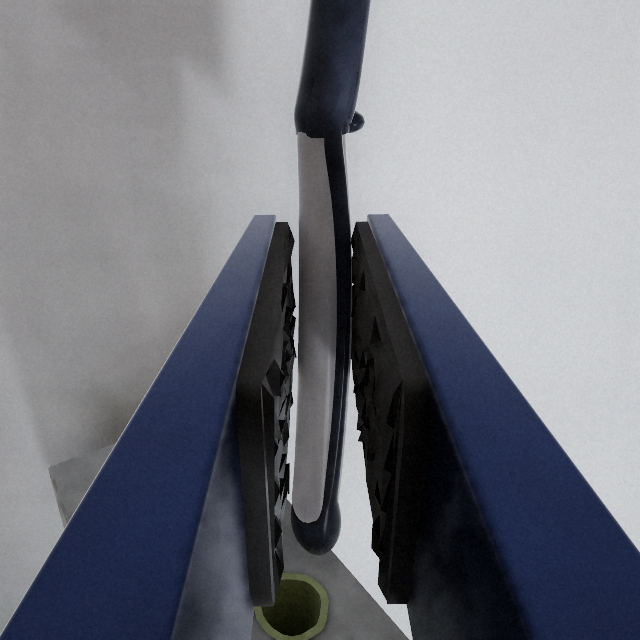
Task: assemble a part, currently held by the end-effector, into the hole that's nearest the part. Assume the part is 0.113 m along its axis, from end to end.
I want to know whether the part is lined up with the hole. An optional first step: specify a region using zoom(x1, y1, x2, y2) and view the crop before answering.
zoom(160, 330, 470, 640)
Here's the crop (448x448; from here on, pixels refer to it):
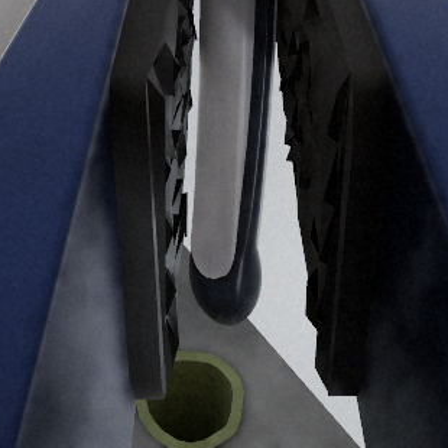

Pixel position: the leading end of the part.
(224, 303)

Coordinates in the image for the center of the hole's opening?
(189, 398)

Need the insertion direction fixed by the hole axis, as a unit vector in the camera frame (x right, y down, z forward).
[-0.01, 0.90, 0.43]

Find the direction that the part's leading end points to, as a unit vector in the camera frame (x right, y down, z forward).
[-0.02, 0.90, 0.44]

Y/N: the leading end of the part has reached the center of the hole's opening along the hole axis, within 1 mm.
No

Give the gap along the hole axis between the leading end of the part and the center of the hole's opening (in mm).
9.7

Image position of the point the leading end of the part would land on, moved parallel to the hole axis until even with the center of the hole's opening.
(223, 350)

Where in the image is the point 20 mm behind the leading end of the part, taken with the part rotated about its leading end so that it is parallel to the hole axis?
(226, 193)

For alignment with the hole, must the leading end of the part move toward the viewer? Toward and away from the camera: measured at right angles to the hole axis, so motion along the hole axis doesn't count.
Yes

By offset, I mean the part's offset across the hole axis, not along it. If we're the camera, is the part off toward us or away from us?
away from us

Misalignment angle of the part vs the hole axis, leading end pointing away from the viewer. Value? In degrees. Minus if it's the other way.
1

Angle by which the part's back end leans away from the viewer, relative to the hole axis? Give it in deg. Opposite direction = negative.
-1

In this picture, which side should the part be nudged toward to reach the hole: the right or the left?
It should be nudged toward the left.
